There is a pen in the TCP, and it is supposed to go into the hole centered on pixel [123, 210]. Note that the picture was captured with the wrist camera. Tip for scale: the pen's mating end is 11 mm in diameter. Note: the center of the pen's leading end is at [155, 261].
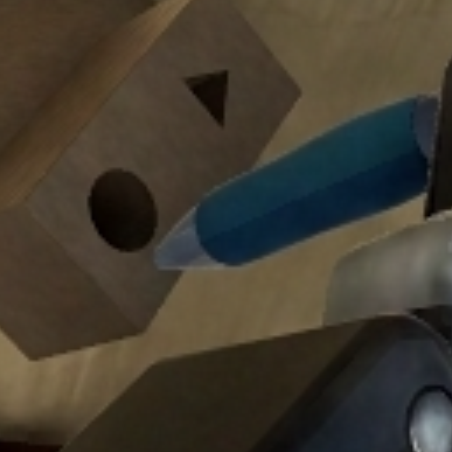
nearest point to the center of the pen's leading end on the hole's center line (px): [168, 193]
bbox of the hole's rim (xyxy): [88, 169, 157, 252]
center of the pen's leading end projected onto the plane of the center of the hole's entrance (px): [110, 275]
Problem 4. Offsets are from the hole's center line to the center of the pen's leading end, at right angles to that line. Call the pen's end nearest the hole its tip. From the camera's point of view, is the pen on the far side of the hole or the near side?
The near side
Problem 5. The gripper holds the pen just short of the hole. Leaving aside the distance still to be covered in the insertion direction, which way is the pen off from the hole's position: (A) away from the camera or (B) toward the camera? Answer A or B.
B
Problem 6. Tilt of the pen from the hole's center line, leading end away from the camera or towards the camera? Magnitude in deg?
towards, 4.4 deg
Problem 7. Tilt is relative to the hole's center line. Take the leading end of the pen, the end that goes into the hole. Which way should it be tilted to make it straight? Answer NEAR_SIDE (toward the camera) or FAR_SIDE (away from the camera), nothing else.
FAR_SIDE
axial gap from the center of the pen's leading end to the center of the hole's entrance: 11.5 mm
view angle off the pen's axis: 42.6 deg
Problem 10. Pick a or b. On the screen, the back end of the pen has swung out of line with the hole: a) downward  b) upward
b
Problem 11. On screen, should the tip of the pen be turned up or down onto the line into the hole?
up
